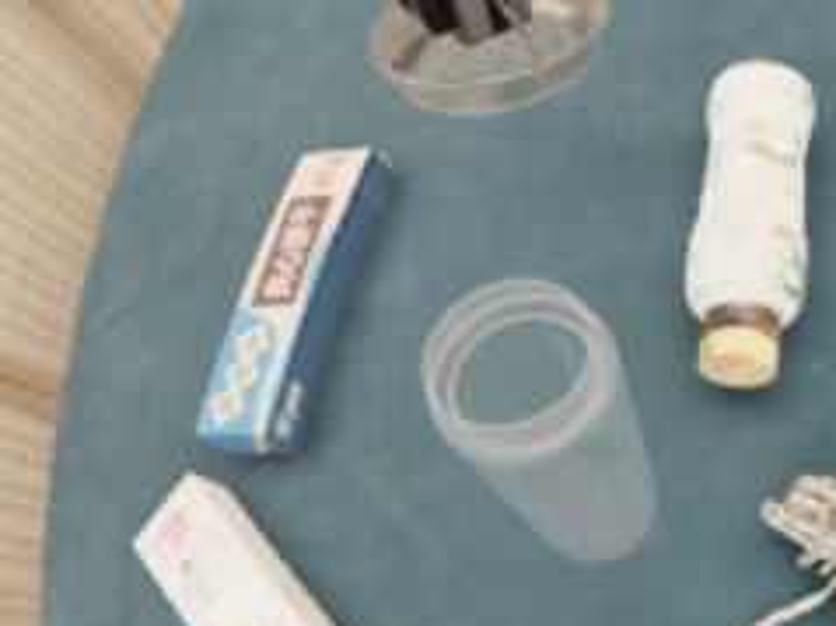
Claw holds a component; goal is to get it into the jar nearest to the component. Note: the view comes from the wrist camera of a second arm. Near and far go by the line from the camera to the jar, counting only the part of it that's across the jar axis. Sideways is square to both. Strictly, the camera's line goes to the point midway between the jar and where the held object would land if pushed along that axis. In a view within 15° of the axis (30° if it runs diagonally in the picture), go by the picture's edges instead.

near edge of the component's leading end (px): (525, 110)

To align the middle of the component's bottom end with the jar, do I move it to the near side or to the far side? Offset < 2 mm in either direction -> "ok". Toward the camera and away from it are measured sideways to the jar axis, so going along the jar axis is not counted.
near side

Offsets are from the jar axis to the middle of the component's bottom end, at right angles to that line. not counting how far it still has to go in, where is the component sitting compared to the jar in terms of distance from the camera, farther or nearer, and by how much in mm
farther, 23.0 mm
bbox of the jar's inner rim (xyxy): [427, 284, 587, 422]
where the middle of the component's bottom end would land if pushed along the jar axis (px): (569, 262)
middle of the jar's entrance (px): (505, 350)

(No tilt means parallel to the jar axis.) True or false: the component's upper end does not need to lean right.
true

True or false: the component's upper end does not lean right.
false

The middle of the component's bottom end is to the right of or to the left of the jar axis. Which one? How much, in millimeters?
right, 30.4 mm
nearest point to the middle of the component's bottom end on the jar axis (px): (395, 171)
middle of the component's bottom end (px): (497, 60)
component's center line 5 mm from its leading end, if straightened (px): (492, 46)
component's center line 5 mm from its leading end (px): (494, 45)
